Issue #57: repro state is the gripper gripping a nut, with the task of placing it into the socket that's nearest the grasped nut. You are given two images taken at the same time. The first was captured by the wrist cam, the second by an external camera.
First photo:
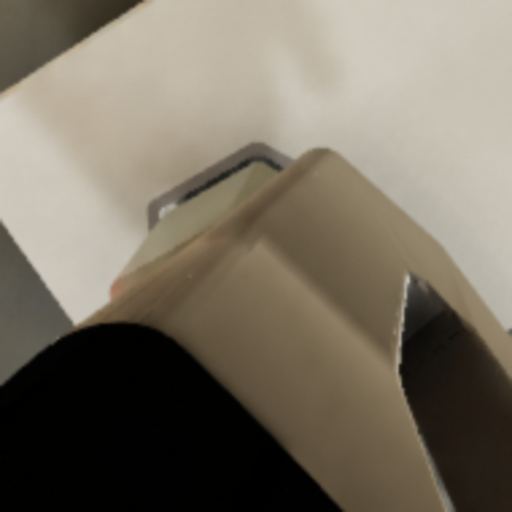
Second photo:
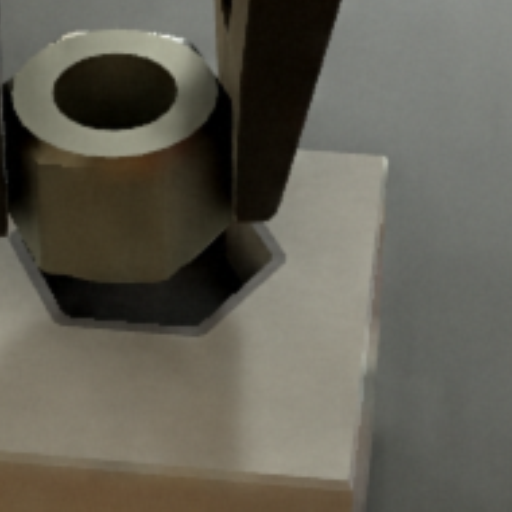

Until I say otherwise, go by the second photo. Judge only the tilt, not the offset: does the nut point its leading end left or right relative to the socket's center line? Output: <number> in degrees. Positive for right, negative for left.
1
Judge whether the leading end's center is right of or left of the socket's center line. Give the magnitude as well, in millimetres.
Left, 2.3 mm
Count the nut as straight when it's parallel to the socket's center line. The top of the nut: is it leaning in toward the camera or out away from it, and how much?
In toward the camera, 2 degrees
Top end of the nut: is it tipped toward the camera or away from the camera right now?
toward
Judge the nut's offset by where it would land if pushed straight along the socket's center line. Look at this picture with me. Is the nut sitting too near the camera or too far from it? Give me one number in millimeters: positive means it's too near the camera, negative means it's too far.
+1.2 mm
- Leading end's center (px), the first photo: (267, 270)
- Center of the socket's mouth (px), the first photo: (266, 269)
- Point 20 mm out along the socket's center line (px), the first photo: (212, 419)
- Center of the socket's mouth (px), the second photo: (147, 247)
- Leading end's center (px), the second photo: (119, 215)
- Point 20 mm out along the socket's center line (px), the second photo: (144, 57)
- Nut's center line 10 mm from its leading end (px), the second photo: (116, 122)
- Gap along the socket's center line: 4.6 mm
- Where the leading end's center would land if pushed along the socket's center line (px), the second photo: (119, 257)
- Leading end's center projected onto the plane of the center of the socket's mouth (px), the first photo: (276, 244)
